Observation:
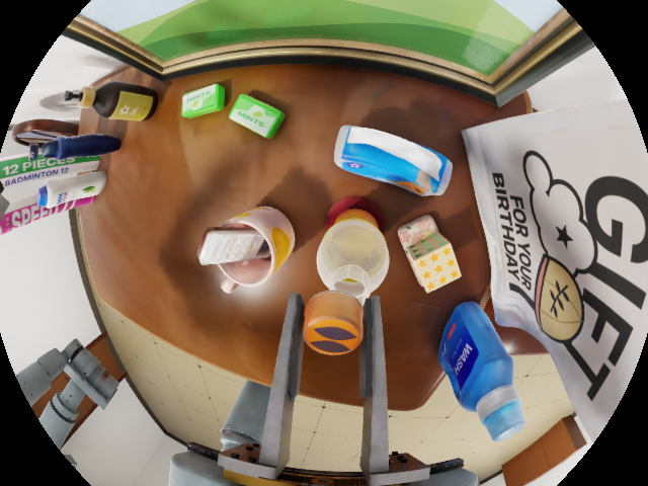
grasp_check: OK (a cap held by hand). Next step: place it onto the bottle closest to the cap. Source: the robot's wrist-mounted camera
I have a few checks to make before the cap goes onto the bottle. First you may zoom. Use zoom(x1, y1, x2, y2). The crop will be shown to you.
zoom(290, 250, 400, 360)
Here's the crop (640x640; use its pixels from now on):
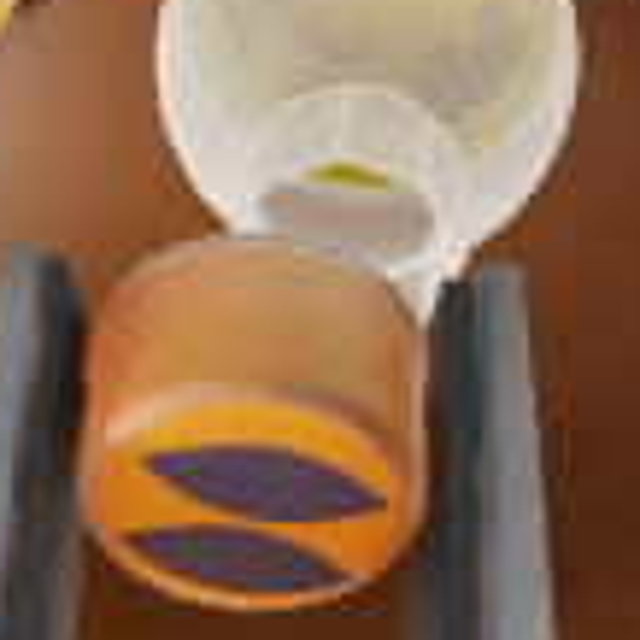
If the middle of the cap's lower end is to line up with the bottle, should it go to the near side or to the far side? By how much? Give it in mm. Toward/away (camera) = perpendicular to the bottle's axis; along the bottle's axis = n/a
far side, 1.5 mm
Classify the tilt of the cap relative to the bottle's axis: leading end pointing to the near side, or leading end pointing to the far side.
near side
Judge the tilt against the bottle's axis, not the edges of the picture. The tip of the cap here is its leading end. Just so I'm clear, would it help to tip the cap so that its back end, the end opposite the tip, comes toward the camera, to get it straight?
Yes
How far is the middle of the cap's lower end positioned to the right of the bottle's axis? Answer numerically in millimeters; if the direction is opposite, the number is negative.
-7.4
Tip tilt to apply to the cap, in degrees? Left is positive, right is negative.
-5°
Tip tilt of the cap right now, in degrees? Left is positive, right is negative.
+5°
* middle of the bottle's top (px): (344,258)
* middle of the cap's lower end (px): (258,364)
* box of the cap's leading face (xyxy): [89, 228, 427, 479]
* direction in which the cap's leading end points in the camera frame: [0.07, -0.41, 0.91]
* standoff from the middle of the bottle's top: 25.7 mm
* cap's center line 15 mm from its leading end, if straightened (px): (239,457)
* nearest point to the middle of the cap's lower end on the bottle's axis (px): (329,387)
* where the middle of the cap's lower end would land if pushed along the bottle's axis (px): (283,238)
